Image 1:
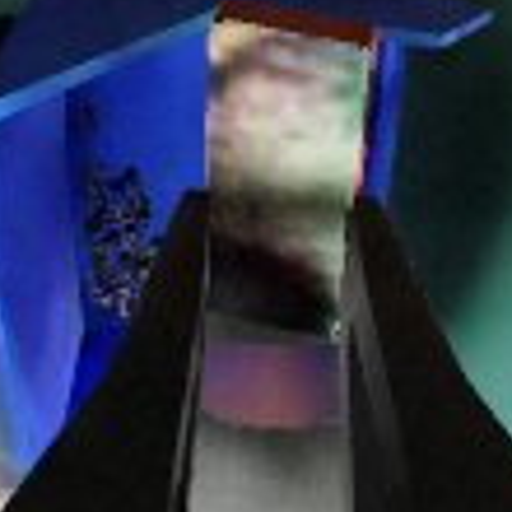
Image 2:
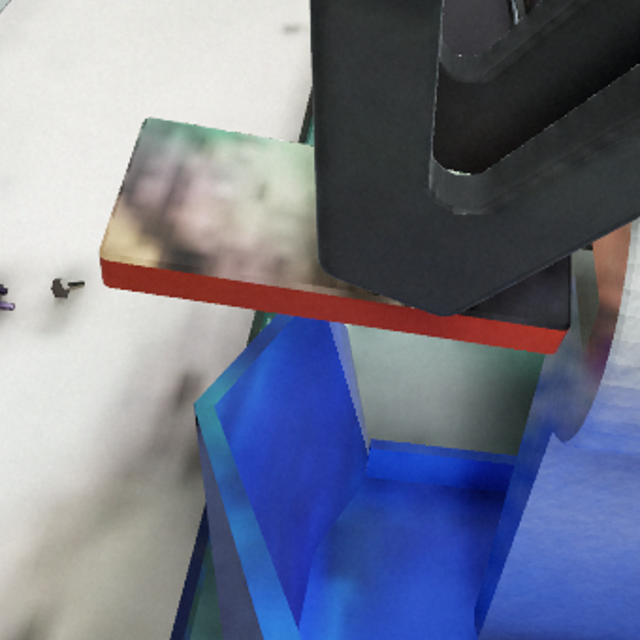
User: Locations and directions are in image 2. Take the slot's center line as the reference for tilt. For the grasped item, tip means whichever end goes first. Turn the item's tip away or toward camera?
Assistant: toward
